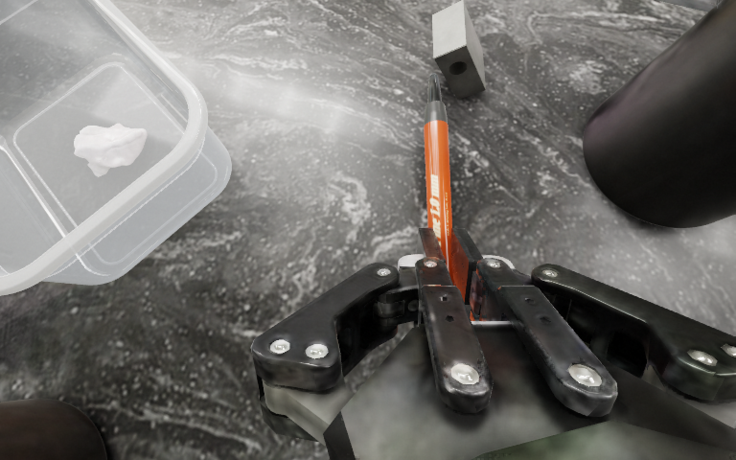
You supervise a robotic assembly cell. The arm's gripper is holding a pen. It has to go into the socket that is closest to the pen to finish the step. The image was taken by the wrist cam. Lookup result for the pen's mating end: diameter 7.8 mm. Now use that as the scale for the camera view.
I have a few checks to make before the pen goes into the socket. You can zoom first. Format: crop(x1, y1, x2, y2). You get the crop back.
crop(390, 10, 490, 110)
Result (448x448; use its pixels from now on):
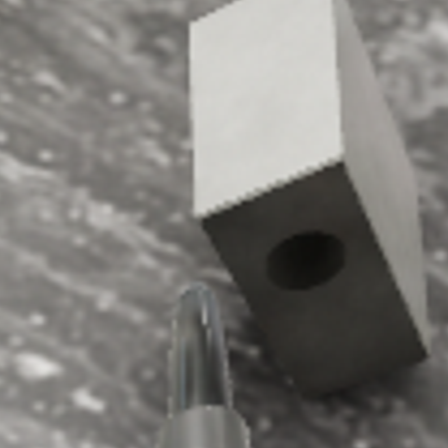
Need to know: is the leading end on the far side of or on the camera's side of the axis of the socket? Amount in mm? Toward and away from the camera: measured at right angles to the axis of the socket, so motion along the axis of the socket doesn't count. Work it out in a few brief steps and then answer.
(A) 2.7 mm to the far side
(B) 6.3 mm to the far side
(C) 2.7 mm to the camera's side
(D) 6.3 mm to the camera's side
Leading end at (195, 286), socket at (305, 261)
Gap along the axis ≈ 6.6 mm
Pushed straight in, it lands at (194, 246)
Its miss has a component of 33.4 px towards the camera
Scale that way ≈ 5.29 px/mm
Offset = 33.4 / 5.29 = 6.3 mm
Answer: D
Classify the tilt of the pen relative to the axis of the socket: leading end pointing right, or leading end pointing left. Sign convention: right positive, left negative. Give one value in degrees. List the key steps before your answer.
Leading end at (195, 286)
20 mm back along its center line: (200, 413)
If it were straight, that would be at (199, 413)
The difference has a component of 1.1 px right
At about 7.88 px/mm, that's 1.1 / 7.88 = 0.1 mm
Its tail end leans asin(0.1 / 20) = 0° that way
Answer: 0
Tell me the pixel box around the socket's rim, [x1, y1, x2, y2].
[264, 232, 346, 289]
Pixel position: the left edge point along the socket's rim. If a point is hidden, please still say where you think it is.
(264, 268)
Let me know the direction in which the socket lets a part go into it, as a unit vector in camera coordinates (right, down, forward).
[0.02, -0.96, 0.27]
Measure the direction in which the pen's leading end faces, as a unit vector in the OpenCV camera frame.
[0.02, -0.96, 0.27]
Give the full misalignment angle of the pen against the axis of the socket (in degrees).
0
